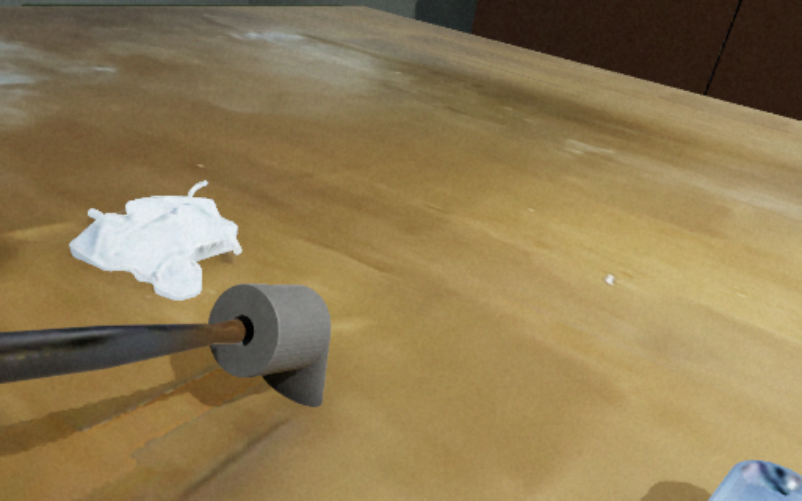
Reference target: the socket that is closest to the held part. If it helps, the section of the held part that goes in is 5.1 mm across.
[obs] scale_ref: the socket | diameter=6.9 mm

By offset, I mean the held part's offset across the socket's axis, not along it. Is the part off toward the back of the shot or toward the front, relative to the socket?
Toward the front
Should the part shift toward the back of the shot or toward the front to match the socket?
Toward the back
